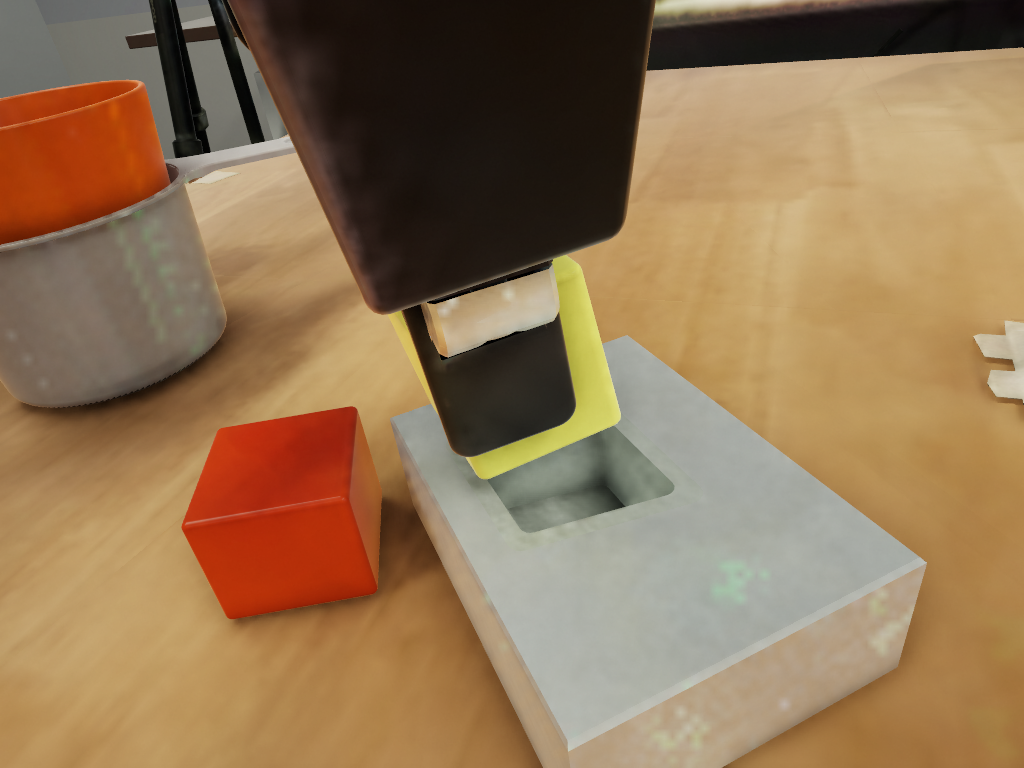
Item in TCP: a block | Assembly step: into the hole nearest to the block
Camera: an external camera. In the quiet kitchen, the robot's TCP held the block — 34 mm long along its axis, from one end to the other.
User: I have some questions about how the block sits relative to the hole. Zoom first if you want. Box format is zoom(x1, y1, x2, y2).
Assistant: zoom(340, 260, 790, 710)
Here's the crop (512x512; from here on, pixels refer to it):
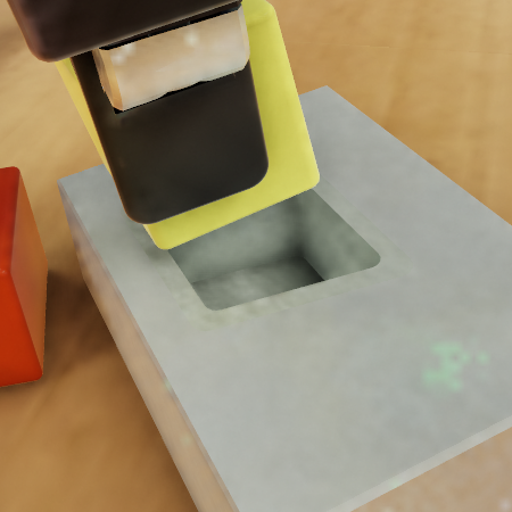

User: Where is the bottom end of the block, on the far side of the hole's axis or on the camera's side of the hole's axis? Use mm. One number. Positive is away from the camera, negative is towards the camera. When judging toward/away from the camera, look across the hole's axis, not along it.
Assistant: 6

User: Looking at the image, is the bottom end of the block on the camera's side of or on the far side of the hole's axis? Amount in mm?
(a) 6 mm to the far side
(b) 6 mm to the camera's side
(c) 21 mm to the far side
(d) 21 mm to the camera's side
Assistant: a

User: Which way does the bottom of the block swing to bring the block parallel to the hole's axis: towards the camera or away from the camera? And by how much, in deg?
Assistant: 6° towards

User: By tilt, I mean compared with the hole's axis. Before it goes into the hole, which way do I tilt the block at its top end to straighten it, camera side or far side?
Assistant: Far side

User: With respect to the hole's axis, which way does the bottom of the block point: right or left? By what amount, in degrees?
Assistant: 9° right

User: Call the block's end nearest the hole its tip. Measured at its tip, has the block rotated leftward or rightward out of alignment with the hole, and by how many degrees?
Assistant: Rightward, 9°
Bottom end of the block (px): [206, 174]
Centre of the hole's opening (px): [255, 234]
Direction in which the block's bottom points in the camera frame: [0.28, 0.74, 0.62]
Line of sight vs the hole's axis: 50°
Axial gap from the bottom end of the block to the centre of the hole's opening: 9 mm
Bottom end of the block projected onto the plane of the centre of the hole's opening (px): [212, 216]
